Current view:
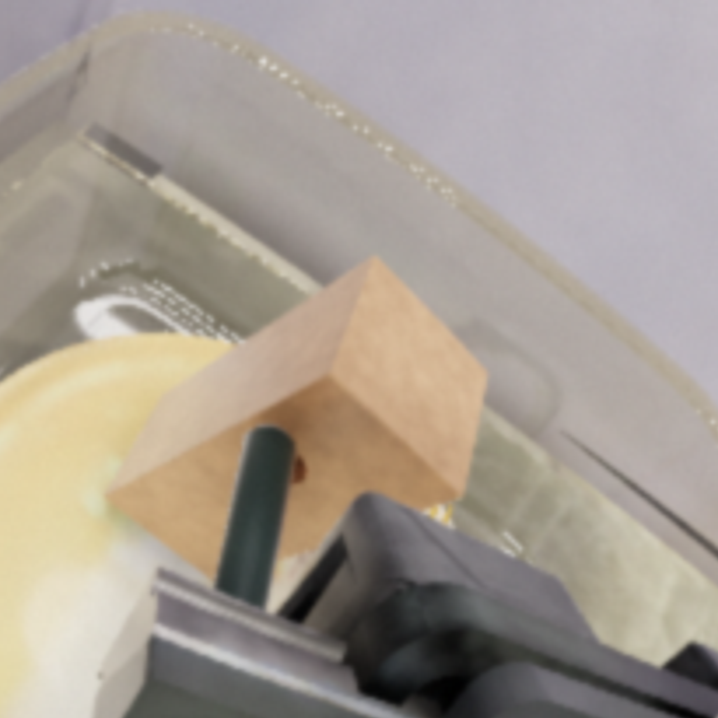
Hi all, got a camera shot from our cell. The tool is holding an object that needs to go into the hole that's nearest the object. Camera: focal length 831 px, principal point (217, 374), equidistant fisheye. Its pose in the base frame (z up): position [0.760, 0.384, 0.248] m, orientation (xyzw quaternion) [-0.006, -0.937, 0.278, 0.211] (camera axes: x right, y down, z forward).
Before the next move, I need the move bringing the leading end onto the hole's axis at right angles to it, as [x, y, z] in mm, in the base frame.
[-4.7, 2.8, -12.4]

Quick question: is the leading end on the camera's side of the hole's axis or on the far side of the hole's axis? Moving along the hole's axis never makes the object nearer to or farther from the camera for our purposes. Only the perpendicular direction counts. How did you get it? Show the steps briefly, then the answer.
Leading end at (272, 434), hole at (272, 461)
Gap along the axis ≈ 2.3 mm
Pushed straight in, it lands at (275, 427)
Its miss has a component of 32.9 px towards the camera
Scale that way ≈ 2.47 px/mm
Offset = 32.9 / 2.47 = 13.3 mm
Answer: camera's side

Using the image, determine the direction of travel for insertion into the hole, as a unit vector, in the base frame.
[-0.51, -0.86, 0.00]

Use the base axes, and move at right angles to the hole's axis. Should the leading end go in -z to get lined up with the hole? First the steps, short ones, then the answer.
Move right ≈ 2.6 mm, along [-0.84, 0.50, 0.23]
Move away from the camera ≈ 13.3 mm, along [-0.20, 0.12, -0.97]
z: 2.6 × 0.23 + 13.3 × -0.97 = -12.3 mm
Answer: yes

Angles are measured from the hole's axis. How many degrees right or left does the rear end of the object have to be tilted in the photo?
9° left.

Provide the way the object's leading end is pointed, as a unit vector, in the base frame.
[-0.38, -0.92, -0.10]
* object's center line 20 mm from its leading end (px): (260, 499)
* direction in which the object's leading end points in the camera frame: [0.19, -0.69, 0.70]
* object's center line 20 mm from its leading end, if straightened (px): (244, 497)
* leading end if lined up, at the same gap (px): (269, 468)
